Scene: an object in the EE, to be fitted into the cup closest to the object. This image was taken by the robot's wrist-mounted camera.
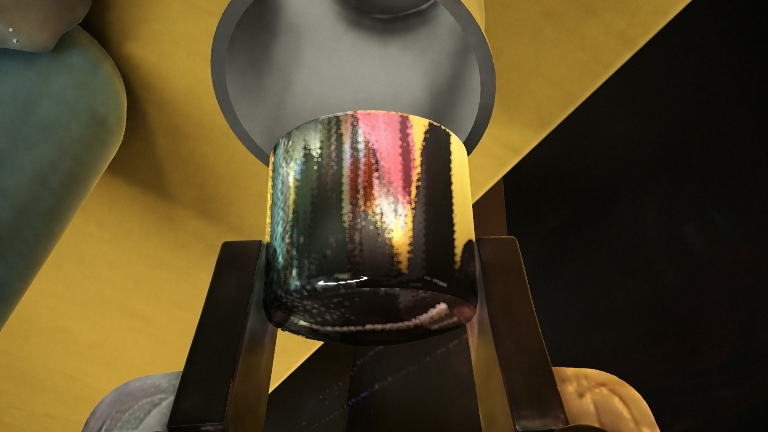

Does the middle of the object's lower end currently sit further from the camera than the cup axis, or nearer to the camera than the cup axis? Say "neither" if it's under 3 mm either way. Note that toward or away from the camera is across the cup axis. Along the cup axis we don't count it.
further
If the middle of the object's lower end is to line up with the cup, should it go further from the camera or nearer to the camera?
nearer
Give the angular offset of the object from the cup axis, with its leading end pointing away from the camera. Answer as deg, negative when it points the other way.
-20
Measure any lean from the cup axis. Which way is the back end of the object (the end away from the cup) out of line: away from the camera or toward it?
Away from the camera
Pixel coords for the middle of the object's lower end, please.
[369, 162]
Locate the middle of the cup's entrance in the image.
[352, 92]
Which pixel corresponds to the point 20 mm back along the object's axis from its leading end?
[370, 260]
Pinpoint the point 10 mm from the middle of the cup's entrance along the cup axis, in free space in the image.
[345, 120]
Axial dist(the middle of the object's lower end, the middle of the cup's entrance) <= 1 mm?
no
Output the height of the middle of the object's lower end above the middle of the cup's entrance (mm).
16
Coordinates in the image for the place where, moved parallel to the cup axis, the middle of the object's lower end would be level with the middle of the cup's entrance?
[376, 116]
